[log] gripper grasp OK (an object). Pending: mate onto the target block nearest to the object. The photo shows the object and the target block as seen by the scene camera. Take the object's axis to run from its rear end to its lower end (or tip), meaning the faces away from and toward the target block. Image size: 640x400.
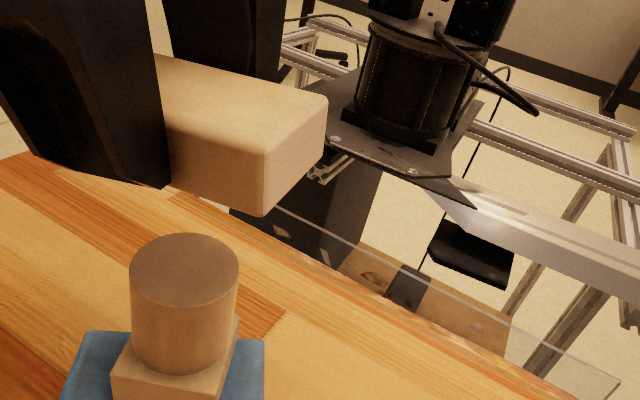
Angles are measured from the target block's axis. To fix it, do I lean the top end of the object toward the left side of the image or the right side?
Right side

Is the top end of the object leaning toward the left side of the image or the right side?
Left side

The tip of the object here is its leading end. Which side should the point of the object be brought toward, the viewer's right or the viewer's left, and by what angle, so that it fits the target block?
The viewer's left, 7°

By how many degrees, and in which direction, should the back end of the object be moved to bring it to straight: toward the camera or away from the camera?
2°, toward the camera

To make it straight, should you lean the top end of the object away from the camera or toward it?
toward

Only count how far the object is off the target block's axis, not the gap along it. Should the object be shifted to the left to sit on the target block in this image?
No
